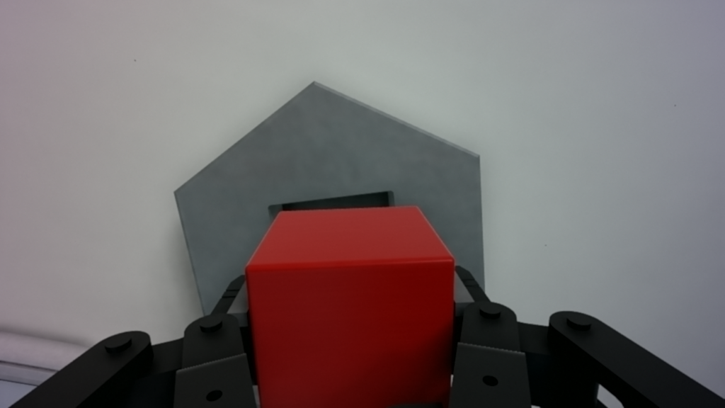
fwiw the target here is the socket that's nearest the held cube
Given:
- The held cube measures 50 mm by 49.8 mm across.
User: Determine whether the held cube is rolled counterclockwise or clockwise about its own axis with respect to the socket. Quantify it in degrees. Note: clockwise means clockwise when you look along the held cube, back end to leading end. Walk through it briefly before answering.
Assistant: Across its leading end, its midline runs from (284, 275) to (417, 269)
Matched to the socket, that would run from (284, 280) to (417, 264)
So it's rolled about 5° clockwise
Answer: Clockwise, 5°

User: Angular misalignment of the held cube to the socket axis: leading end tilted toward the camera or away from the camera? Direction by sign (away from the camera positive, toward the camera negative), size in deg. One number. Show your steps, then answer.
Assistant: Leading end at (351, 272)
50 mm back along its center line: (354, 355)
If it were straight, that would be at (353, 355)
The difference has a component of 0.2 px toward the camera
At about 3.5 px/mm, that's 0.2 / 3.5 = 0.1 mm
Its back end leans asin(0.1 / 50) = 0° that way
Answer: 0

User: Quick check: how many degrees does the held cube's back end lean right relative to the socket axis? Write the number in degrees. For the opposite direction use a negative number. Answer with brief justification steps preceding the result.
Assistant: Leading end at (351, 272)
50 mm back along its center line: (354, 355)
If it were straight, that would be at (353, 355)
The difference has a component of 0.8 px right
At about 4.0 px/mm, that's 0.8 / 4.0 = 0.2 mm
Its back end leans asin(0.2 / 50) = 0° that way
Answer: 0

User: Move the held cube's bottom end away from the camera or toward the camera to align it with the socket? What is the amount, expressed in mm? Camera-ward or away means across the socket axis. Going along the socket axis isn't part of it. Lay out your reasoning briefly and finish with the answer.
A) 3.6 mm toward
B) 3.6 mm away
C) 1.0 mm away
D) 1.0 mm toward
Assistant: Leading end at (351, 272), socket at (338, 256)
Gap along the axis ≈ 24.2 mm
Pushed straight in, it lands at (350, 249)
Its miss has a component of 7.7 px toward the camera
Scale that way ≈ 2.16 px/mm
Offset = 7.7 / 2.16 = 3.6 mm
Answer: B
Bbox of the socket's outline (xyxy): [267, 190, 404, 318]
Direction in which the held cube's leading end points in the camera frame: [-0.04, -0.25, 0.97]
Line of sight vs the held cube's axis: 24°
